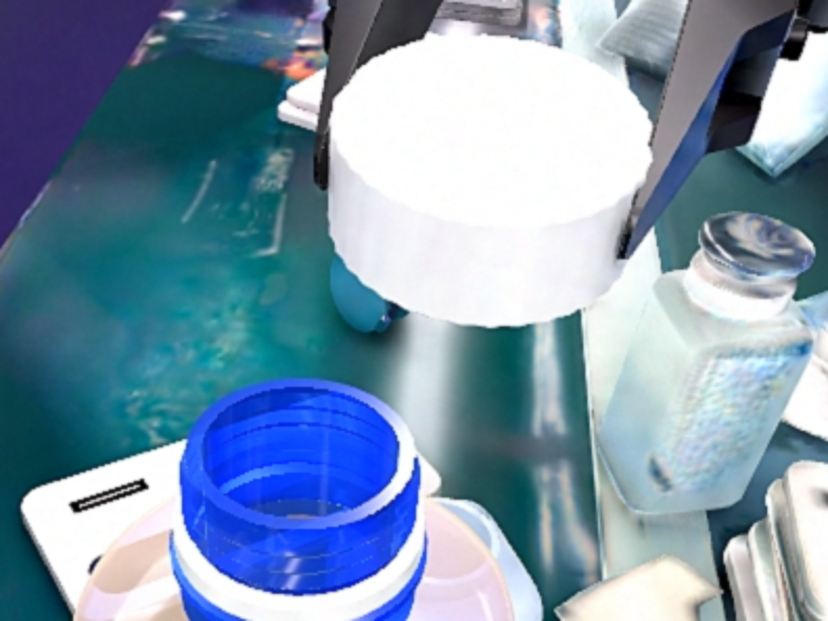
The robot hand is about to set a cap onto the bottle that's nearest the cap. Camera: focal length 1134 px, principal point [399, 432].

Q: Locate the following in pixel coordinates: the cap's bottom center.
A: [479, 224]

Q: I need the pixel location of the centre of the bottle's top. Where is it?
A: [301, 447]

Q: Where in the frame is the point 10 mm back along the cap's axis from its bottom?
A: [489, 154]

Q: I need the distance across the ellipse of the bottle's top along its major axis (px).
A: 231

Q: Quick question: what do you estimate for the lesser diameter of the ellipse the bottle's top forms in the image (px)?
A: 151

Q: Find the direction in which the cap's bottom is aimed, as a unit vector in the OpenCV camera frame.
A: [-0.05, 0.66, 0.75]

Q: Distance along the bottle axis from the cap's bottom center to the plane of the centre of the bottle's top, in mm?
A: 29 mm

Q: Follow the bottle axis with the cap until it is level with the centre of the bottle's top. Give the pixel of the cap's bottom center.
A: [454, 411]

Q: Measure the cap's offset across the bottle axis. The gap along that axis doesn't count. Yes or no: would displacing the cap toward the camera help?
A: Yes

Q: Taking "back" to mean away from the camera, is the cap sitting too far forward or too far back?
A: too far back

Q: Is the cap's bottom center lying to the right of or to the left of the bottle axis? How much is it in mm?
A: 20 mm right

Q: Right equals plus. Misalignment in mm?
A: 20 mm

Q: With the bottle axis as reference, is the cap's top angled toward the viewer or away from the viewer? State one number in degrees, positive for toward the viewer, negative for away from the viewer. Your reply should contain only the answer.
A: 8

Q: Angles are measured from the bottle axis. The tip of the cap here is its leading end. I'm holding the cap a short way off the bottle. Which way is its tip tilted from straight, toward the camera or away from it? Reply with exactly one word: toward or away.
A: away

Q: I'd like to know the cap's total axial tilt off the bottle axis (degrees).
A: 8
